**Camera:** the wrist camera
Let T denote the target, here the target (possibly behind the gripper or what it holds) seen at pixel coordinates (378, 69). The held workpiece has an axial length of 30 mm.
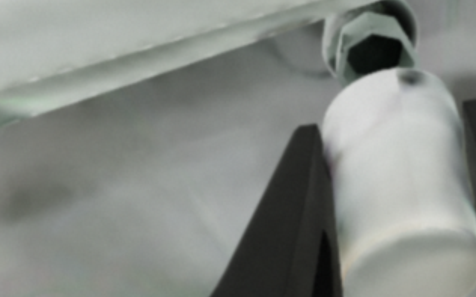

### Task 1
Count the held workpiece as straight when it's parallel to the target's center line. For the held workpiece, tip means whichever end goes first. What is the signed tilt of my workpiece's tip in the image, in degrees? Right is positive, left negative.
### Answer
-3°
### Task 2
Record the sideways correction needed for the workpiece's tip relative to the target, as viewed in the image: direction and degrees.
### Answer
Right, 3°
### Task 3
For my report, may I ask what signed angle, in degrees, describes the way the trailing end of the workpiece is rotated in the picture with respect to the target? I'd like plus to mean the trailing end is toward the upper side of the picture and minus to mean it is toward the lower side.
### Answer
-24°
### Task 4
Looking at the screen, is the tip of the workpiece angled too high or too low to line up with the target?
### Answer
Too high
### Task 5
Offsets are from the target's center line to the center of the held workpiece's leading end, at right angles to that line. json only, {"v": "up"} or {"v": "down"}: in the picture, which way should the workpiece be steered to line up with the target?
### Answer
{"v": "up"}
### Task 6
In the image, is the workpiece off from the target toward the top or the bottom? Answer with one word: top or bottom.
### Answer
bottom
